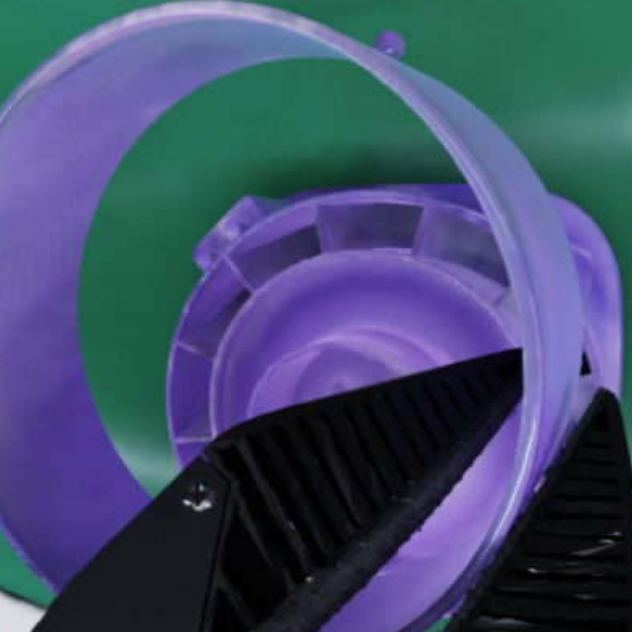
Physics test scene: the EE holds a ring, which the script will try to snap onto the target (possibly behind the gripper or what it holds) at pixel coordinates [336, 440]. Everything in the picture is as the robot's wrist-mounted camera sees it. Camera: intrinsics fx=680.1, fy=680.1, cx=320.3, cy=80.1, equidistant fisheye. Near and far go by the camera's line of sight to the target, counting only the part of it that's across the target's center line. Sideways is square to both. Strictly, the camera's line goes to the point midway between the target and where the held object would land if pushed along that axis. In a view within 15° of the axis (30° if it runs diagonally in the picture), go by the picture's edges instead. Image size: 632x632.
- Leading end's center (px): [285, 329]
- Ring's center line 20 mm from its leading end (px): [241, 340]
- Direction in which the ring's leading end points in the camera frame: [0.38, 0.21, 0.90]
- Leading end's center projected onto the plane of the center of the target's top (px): [315, 321]
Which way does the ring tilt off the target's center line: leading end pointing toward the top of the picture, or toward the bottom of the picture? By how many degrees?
1 degree up
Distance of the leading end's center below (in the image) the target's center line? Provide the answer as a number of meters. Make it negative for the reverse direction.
-0.0288
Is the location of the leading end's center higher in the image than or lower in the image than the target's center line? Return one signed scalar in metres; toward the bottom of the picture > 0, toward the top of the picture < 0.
-0.0288
